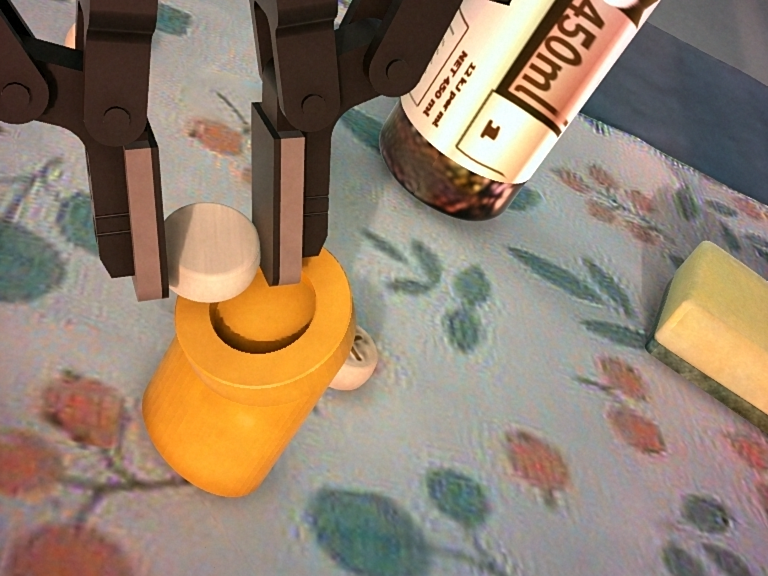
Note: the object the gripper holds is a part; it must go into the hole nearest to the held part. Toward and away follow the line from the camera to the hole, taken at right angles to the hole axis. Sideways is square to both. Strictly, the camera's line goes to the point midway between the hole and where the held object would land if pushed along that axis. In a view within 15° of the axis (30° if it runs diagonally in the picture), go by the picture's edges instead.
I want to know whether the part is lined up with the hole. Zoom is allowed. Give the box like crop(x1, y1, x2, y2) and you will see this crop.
crop(10, 40, 400, 430)
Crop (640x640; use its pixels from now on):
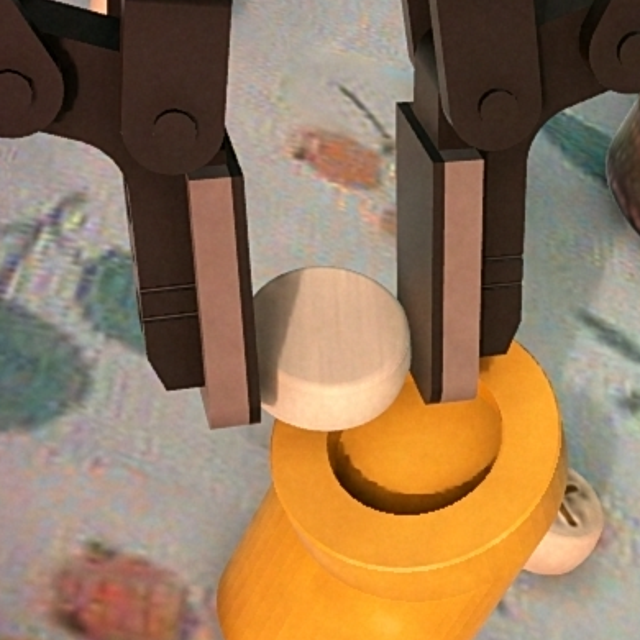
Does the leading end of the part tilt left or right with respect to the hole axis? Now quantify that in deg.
Left, 16°
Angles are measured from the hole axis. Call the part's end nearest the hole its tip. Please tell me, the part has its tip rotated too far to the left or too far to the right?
Too far to the left.
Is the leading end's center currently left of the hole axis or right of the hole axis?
Left
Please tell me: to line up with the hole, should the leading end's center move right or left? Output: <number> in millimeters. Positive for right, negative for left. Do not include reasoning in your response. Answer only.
+9
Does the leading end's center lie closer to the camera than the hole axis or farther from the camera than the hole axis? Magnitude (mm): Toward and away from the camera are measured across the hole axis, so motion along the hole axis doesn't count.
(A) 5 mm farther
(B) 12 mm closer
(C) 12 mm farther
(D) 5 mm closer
C
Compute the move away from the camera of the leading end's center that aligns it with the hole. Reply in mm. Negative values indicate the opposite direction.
-12
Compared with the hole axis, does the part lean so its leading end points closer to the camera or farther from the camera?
Closer
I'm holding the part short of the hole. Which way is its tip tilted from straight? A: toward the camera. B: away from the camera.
A
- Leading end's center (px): [323, 369]
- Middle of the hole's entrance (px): [414, 435]
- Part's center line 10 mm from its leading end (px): [327, 325]
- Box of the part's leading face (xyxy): [240, 307, 404, 434]
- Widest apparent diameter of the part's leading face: 164 px
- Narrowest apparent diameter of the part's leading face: 127 px
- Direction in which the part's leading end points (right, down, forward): [-0.18, 0.60, 0.78]
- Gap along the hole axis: 6 mm
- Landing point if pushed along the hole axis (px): [331, 388]
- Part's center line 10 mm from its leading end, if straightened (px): [308, 332]
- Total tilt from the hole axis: 16°
